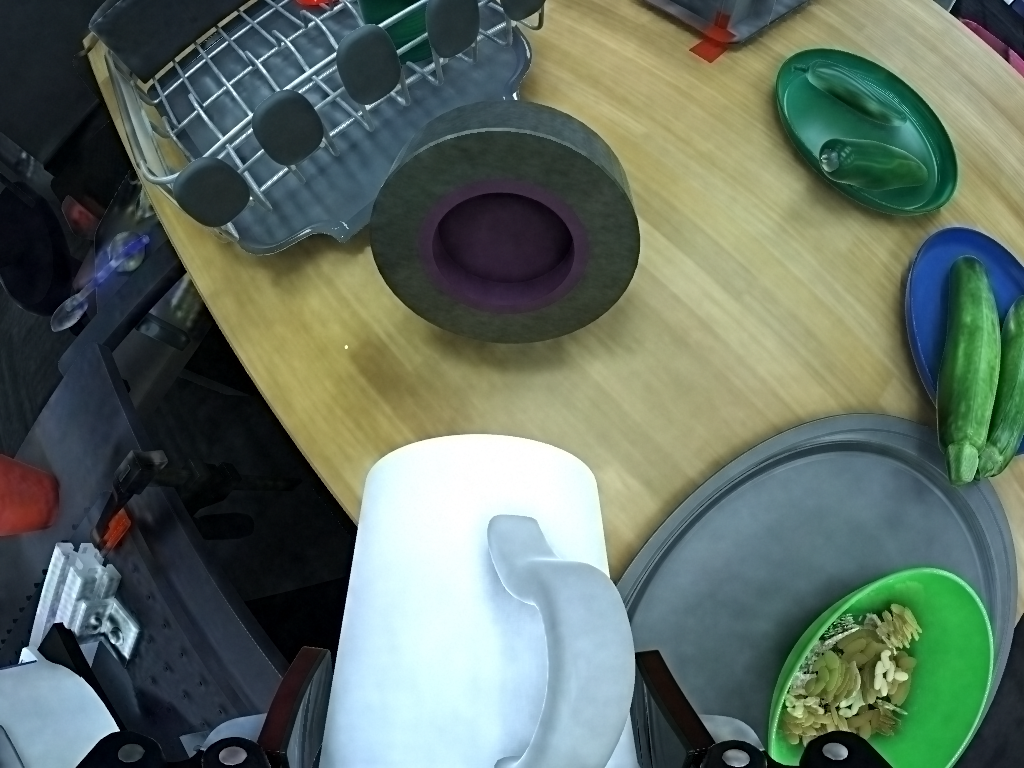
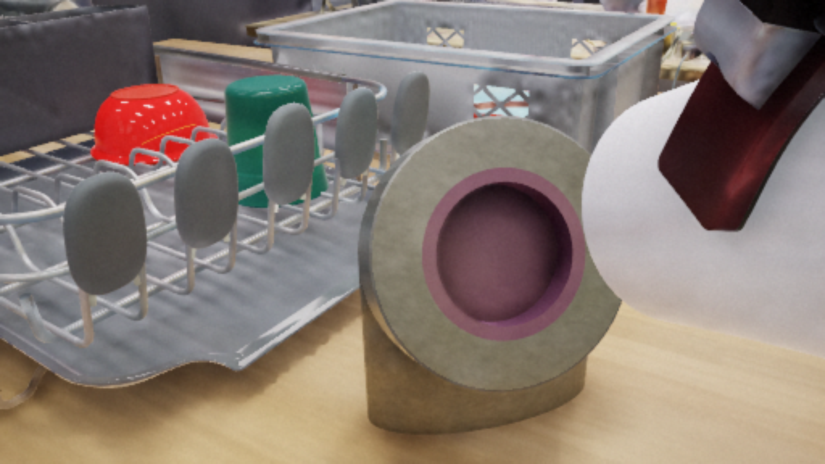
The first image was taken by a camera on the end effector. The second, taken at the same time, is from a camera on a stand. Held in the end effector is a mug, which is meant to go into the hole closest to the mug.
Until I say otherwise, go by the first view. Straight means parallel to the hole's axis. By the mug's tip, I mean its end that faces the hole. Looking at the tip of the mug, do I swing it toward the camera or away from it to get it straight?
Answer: Toward
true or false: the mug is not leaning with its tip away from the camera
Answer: false
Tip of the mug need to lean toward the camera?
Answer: Yes
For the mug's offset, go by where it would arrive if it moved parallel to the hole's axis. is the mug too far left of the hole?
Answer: no
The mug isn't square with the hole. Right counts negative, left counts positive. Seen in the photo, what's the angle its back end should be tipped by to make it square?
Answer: 5°
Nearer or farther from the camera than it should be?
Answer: nearer
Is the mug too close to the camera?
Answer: Yes.
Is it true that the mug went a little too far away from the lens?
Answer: No
